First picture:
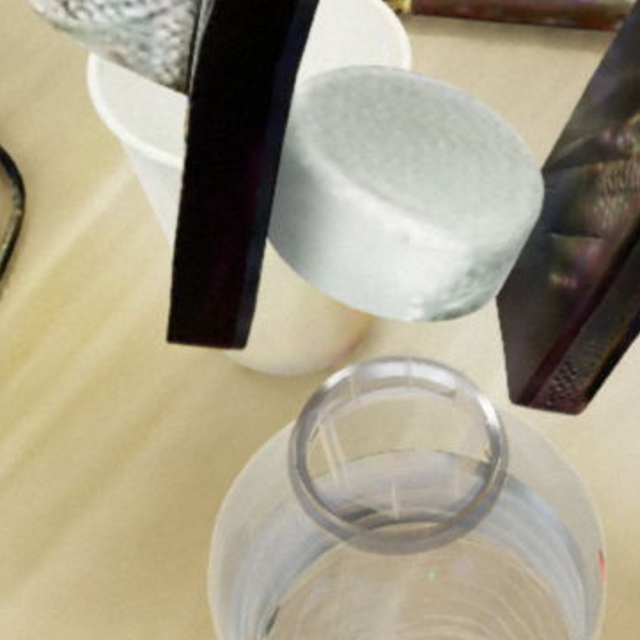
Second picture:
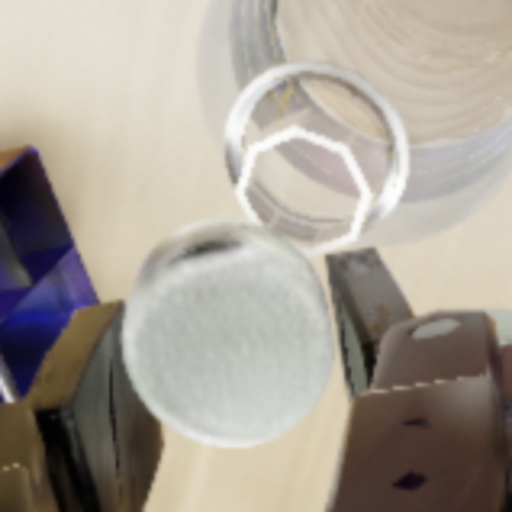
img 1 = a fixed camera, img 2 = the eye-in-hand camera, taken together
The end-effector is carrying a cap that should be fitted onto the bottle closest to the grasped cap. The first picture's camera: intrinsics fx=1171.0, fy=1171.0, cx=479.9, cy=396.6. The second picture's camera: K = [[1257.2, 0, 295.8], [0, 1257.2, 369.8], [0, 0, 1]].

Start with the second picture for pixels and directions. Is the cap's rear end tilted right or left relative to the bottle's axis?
right
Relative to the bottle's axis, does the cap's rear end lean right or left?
right
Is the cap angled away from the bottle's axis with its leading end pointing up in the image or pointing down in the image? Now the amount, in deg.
12° down
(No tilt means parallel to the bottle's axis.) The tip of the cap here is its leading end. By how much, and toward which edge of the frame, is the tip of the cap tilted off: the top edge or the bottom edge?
12° toward the bottom edge
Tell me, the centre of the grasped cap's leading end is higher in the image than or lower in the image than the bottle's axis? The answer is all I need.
lower
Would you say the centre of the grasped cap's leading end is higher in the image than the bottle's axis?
no
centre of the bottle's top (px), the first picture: [401, 415]
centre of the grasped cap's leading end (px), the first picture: [385, 228]
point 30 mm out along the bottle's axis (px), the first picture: [392, 258]
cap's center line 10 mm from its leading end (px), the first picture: [414, 147]
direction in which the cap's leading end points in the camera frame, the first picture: [-0.32, 0.66, 0.68]
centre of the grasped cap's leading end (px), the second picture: [228, 318]
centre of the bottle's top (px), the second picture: [302, 193]
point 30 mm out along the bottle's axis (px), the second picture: [243, 282]
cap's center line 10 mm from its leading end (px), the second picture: [225, 343]
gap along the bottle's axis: 36.6 mm
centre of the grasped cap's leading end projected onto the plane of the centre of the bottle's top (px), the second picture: [302, 204]
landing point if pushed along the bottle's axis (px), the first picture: [398, 427]
